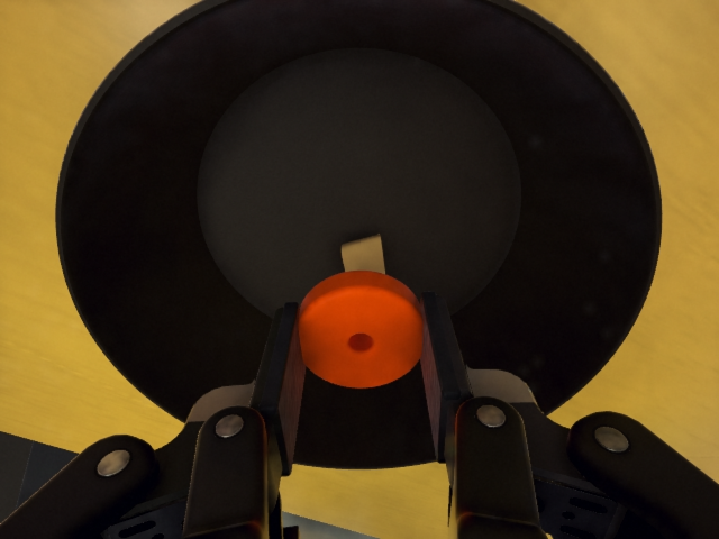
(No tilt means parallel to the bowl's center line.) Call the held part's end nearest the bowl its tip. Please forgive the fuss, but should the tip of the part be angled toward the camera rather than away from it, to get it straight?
Yes
